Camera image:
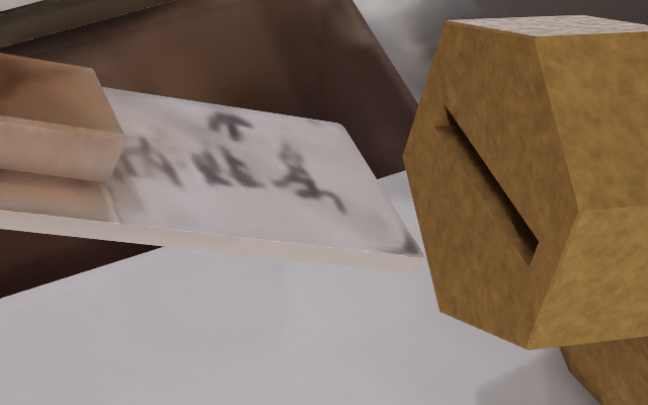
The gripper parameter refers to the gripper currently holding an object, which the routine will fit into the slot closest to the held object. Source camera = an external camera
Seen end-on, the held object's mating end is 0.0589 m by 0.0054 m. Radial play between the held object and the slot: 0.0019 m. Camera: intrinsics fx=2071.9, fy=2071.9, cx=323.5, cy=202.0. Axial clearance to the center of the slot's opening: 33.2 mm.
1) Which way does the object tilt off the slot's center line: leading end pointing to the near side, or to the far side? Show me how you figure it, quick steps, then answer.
If it were straight, the object would be seen about 63° from end-on
It's seen about 56° from end-on
Its back end leans 63 - 56 = 7° to the near side, so its leading end points to the far side
Final answer: Far side

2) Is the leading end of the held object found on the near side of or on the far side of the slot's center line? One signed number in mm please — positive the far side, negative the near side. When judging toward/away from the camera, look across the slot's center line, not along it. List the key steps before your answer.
Leading end at (379,196), slot at (484,181)
Gap along the axis ≈ 33.2 mm
Pushed straight in, it lands at (485,188)
Its miss has a component of 0.9 px to the near side
Scale that way ≈ 1.8 px/mm
Offset = 0.9 / 1.8 = 0.5 mm
Final answer: -0.5

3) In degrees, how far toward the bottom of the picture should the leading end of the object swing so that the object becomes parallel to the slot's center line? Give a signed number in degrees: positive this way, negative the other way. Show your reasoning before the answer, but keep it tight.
Leading end at (379,196)
50 mm back along its center line: (220,174)
If it were straight, that would be at (209,210)
The difference has a component of 34.3 px toward the top of the picture
At about 3.86 px/mm, that's 34.3 / 3.86 = 8.9 mm
Its back end leans asin(8.9 / 50) = 10° that way, so its leading end points toward the bottom of the picture
Final answer: -10

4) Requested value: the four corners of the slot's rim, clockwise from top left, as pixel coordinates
(441,100), (538,241), (529,267), (433,125)

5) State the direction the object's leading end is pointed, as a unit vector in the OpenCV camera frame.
[0.83, 0.11, 0.54]

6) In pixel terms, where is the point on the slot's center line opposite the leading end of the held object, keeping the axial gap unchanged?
(378,189)
